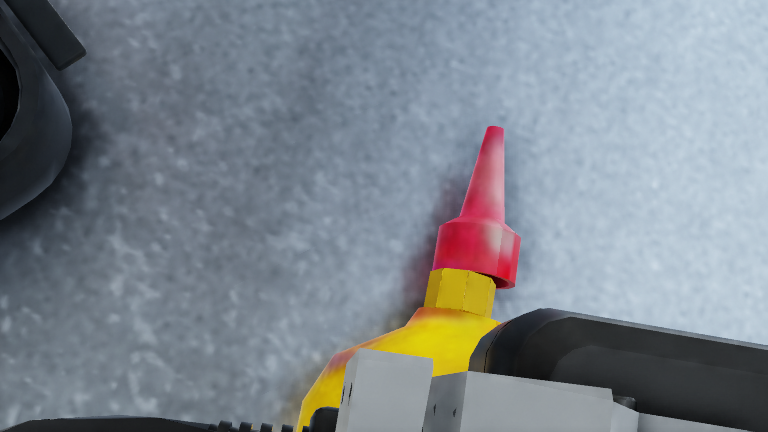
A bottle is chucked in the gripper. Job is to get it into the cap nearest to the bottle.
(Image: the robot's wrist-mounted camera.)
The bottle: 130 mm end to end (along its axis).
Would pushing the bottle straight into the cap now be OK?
Not yet. Swing the bottle's tail end 4° further from the camera, pivoting on its leading end. Shift the bottle 2.4 mm to the right and 6.0 mm further from the camera. Then push it straight in.
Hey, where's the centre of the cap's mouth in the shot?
[473, 278]
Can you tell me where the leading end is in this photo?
[463, 278]
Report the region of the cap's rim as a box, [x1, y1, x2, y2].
[438, 269, 509, 287]
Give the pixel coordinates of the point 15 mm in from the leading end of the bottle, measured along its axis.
[452, 342]
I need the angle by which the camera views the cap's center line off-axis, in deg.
79
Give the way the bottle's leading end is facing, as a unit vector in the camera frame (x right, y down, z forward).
[0.19, -0.93, 0.31]
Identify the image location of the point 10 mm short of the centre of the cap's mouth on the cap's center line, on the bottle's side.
[466, 320]
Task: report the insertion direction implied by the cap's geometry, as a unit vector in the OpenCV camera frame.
[0.19, -0.95, 0.25]
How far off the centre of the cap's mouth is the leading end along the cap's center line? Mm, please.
1.6 mm
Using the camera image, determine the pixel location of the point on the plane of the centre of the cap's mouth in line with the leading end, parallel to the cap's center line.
[464, 271]
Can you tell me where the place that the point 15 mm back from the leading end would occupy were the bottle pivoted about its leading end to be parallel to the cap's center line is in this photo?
[452, 343]
